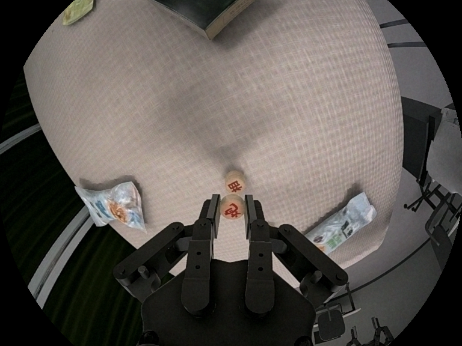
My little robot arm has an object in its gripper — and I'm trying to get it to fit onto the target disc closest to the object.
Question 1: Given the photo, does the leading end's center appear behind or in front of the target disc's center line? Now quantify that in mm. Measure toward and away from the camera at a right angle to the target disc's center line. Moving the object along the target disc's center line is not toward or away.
5.0 mm in front

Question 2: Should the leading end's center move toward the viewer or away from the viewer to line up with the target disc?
Away

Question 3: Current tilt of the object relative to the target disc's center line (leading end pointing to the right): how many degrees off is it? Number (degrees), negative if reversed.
-1.1

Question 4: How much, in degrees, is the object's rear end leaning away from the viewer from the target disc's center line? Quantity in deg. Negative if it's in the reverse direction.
-7.5

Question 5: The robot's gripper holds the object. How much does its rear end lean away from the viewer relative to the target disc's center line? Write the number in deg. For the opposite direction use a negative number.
-7.5
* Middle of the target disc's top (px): [235, 187]
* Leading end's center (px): [232, 203]
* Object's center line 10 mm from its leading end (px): [232, 210]
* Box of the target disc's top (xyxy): [225, 178, 245, 195]
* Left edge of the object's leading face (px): [220, 203]
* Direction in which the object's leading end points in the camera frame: [0.03, -0.38, 0.92]
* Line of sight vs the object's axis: 33.6°
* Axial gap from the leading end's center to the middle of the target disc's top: 35.6 mm
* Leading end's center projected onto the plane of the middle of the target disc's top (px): [233, 183]
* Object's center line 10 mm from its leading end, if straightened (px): [232, 211]
